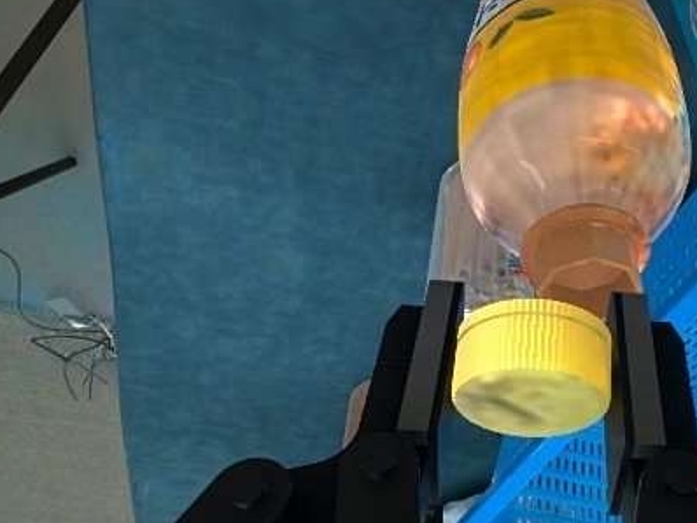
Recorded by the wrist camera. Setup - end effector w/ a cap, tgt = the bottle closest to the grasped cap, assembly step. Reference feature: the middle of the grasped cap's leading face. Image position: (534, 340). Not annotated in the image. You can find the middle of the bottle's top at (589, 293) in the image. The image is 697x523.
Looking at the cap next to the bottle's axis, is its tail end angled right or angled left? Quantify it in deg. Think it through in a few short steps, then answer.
Leading end at (534, 340)
10 mm back along its center line: (532, 386)
If it were straight, that would be at (536, 383)
The difference has a component of 4.9 px left
At about 5.3 px/mm, that's 4.9 / 5.3 = 0.9 mm
Its tail end leans asin(0.9 / 10) = 5° that way, so its leading end points right
Final answer: Left, 5 degrees

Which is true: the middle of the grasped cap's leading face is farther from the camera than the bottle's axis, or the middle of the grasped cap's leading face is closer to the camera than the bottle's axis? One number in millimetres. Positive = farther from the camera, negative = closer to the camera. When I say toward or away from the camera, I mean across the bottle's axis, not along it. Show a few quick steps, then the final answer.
Leading end at (534, 340), bottle at (589, 293)
Gap along the axis ≈ 22.9 mm
Pushed straight on, it lands at (529, 254)
Its miss has a component of 44.3 px closer to the camera
Scale that way ≈ 2.92 px/mm
Offset = 44.3 / 2.92 = 15.2 mm
Final answer: -15.2

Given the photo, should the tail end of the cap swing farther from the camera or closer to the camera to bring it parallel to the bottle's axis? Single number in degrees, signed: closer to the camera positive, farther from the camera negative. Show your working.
Leading end at (534, 340)
10 mm back along its center line: (532, 386)
If it were straight, that would be at (536, 383)
The difference has a component of 3.0 px farther from the camera
At about 2.98 px/mm, that's 3.0 / 2.98 = 1.0 mm
Its tail end leans asin(1.0 / 10) = 6° that way, so its leading end points closer to the camera
Final answer: 6

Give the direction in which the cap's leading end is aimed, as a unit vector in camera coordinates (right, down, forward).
[0.03, -0.76, 0.64]
